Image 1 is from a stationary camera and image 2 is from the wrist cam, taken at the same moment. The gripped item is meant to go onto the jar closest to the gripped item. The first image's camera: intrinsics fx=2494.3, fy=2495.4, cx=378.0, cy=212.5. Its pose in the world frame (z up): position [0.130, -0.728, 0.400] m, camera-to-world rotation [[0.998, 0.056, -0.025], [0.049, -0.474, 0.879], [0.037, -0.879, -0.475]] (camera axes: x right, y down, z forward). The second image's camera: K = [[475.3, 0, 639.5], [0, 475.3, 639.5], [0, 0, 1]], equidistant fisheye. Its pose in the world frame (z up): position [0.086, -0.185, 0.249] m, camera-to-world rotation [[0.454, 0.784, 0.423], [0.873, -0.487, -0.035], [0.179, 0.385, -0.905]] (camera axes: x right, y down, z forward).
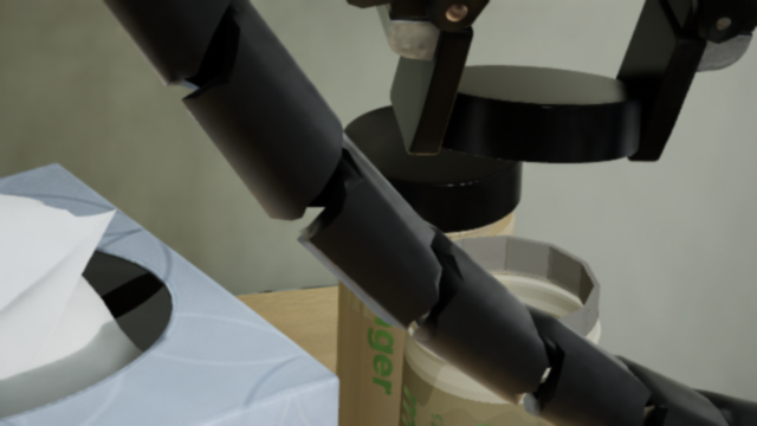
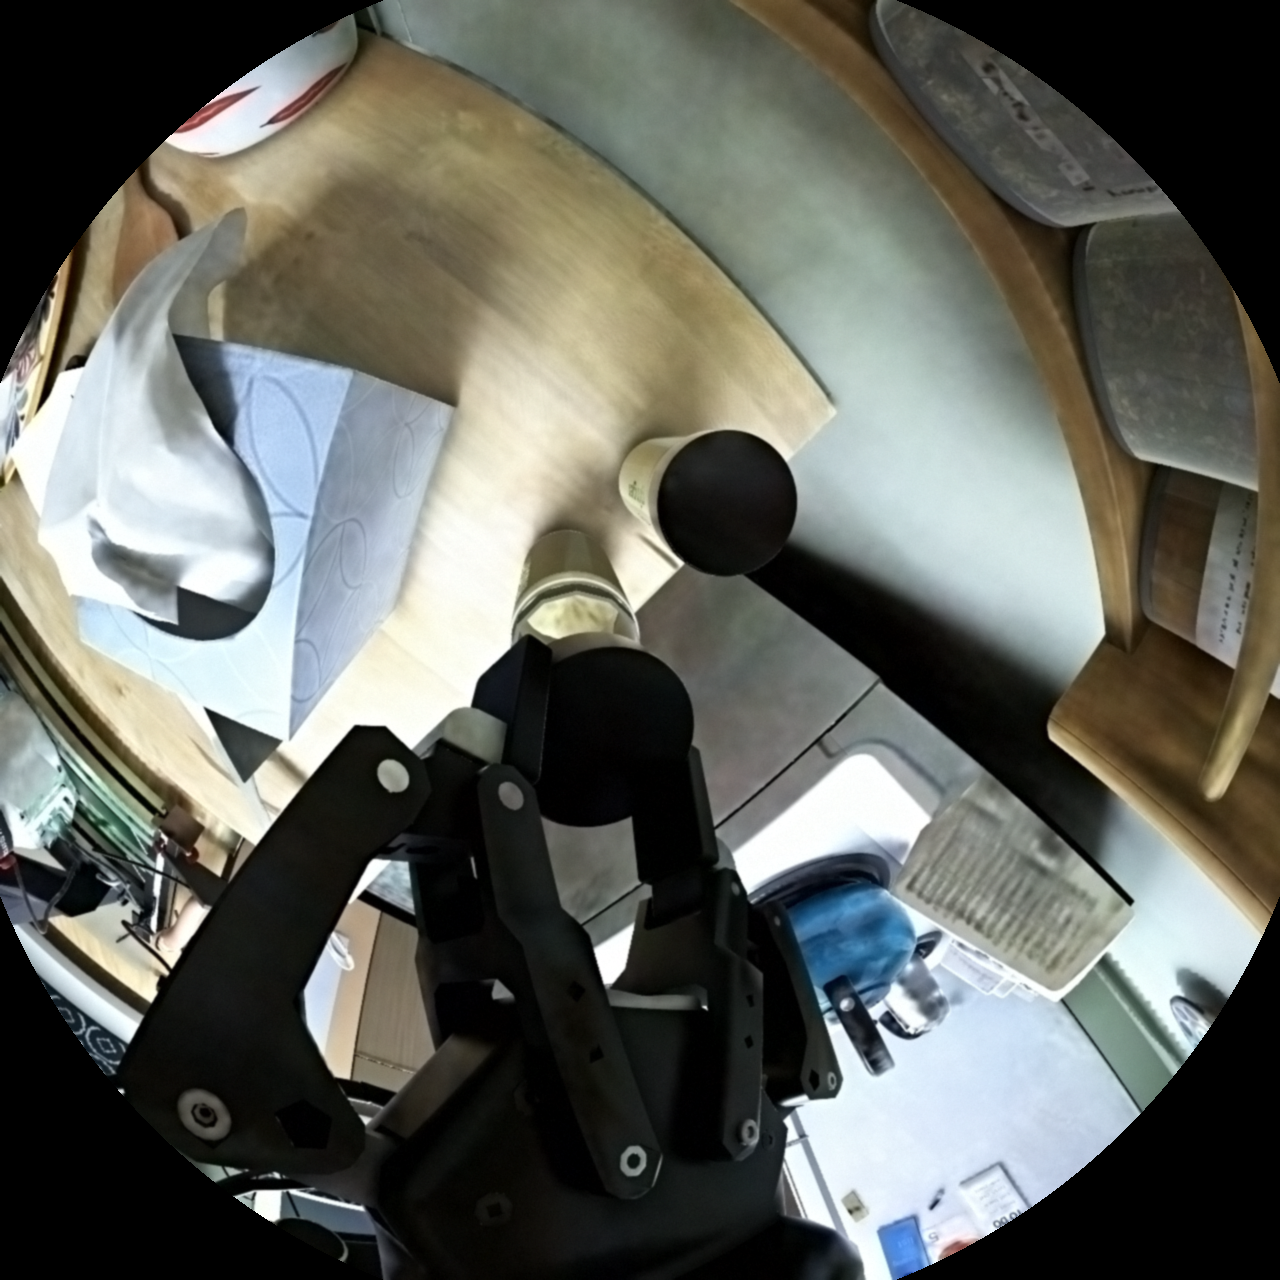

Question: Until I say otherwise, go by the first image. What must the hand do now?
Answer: Swing the gripped item's rear end 15° to the near side, pivoting on its leading end. Shift the gripped item 2.9 mm left. Then guide it straight on.

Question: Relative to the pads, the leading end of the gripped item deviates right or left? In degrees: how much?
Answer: Right, 1°
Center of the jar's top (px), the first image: (506, 280)
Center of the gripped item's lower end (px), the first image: (529, 140)
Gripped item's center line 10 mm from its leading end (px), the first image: (532, 97)
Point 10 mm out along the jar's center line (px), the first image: (509, 243)
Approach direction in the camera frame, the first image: [-0.04, 0.88, 0.48]
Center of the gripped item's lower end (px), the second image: (588, 723)
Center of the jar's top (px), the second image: (576, 654)
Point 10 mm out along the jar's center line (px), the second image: (578, 668)
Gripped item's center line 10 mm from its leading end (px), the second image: (601, 739)
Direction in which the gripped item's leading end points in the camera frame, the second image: [-0.41, -0.26, 0.88]
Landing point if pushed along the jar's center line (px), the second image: (579, 662)
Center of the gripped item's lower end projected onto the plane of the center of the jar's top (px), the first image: (518, 282)

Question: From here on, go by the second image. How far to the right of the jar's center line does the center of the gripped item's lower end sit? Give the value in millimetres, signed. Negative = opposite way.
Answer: +0.6
